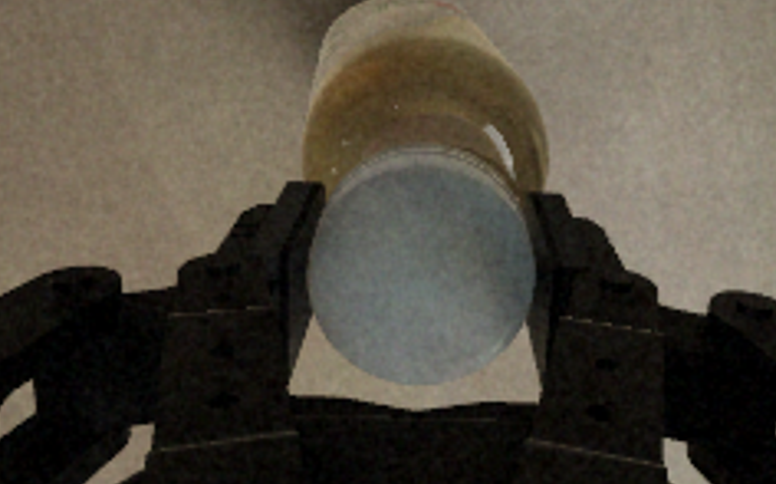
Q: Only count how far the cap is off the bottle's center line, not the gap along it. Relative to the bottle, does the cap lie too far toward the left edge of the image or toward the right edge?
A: It lies too far toward the left edge.
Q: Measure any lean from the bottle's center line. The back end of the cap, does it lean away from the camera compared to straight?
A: No
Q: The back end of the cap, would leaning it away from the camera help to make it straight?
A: Yes
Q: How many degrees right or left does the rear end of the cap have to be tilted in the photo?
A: 3° right.
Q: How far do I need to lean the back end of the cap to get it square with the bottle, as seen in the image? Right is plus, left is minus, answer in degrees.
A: 3°
